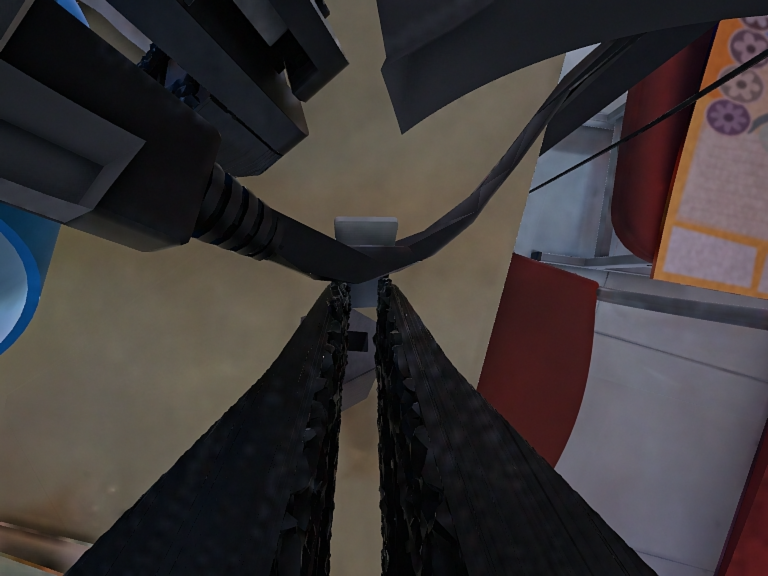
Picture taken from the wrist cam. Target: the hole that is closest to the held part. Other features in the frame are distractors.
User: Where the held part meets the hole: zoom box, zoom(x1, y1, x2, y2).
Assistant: zoom(260, 210, 470, 420)
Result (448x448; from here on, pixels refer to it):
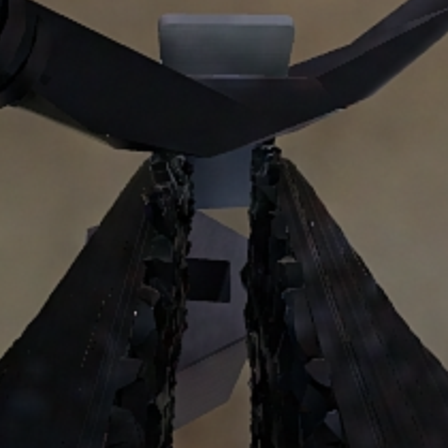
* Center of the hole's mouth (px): (171, 277)
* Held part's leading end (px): (217, 204)
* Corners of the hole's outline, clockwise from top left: (112, 251), (230, 260), (230, 303), (106, 295)
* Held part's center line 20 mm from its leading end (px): (223, 101)
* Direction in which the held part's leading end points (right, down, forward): [-0.10, 0.58, 0.81]
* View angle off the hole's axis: 31°
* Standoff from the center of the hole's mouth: 18.6 mm
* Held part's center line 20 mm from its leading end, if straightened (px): (245, 91)
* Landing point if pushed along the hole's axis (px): (198, 277)

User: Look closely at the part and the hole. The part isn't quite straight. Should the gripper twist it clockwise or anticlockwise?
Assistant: clockwise

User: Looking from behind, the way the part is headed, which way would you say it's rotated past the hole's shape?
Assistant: Counterclockwise.

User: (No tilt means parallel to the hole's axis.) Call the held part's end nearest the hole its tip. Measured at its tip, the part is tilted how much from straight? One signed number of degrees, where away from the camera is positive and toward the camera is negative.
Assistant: +6°

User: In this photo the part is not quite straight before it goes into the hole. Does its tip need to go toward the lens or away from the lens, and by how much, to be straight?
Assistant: Toward the lens, 6°

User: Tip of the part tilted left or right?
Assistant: Right

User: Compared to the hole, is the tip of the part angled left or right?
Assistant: Right.

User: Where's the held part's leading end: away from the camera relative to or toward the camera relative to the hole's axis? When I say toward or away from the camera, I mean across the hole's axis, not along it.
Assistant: Away
